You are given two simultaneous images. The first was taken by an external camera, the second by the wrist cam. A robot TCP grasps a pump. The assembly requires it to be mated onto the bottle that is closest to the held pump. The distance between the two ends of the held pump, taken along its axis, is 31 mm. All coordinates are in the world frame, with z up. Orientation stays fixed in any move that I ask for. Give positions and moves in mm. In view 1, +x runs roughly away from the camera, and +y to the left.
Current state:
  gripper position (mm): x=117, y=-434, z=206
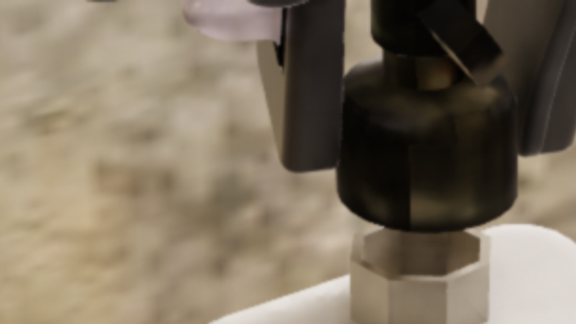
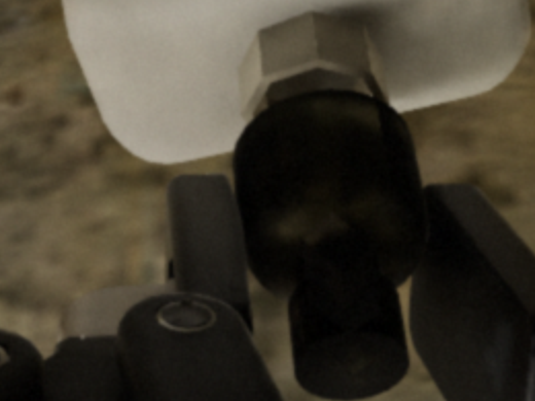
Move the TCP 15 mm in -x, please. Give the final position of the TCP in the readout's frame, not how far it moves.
x=102, y=-434, z=206
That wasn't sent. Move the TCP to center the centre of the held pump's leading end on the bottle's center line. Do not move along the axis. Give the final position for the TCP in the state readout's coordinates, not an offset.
x=119, y=-433, z=206
